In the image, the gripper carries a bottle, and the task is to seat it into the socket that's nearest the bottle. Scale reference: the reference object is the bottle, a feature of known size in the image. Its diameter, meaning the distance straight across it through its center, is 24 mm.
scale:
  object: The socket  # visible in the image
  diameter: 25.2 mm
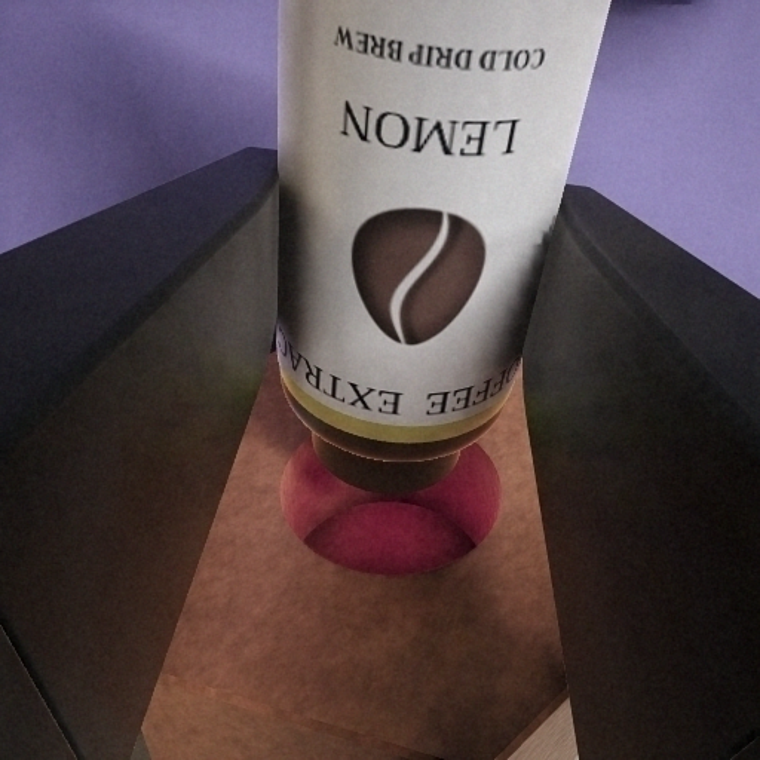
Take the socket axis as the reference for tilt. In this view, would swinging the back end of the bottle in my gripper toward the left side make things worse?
No
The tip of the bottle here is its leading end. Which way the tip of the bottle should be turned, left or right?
It should be turned to the right.
